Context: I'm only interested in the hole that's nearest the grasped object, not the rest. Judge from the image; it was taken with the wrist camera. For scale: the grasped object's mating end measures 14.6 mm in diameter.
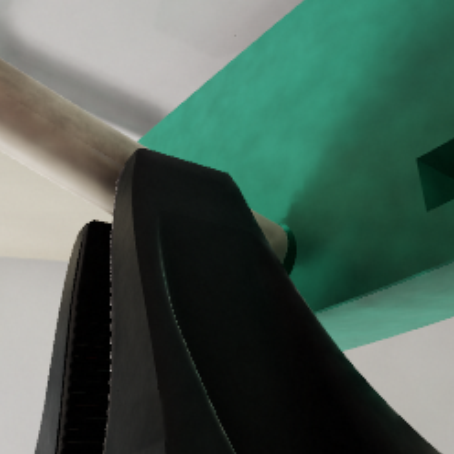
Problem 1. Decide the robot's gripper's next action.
Tilt the grasped object's back end 11.3° toward the bottom of the picture and 12.5° toward the viewer, pivoting on its leading end. Shift the grasped object 1 mm toward the top of the picture and 3 mm away from the viewer. Then slide it straight in.
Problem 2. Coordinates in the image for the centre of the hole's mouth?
[272, 257]
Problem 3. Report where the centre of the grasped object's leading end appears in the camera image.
[271, 260]
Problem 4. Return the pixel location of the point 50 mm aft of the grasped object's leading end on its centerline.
[58, 139]
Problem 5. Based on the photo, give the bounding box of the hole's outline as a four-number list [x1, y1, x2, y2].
[249, 223, 296, 291]
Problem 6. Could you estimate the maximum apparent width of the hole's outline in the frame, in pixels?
70 px
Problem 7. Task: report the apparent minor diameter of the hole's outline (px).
44 px
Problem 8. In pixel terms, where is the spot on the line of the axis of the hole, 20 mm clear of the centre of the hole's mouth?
[196, 235]
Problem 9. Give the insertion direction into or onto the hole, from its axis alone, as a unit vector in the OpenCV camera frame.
[0.77, 0.34, 0.53]
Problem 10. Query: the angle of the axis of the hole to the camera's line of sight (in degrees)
50.8°
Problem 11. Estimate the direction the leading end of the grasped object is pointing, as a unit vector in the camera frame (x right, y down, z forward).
[0.81, 0.51, 0.30]
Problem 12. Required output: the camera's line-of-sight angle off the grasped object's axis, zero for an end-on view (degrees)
63.8°
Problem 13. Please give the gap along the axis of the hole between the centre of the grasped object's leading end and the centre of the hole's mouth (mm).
3 mm
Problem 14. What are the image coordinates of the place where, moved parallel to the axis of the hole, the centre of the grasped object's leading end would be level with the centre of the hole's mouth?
[280, 263]
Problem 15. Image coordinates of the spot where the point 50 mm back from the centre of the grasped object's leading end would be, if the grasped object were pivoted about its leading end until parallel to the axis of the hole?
[46, 191]
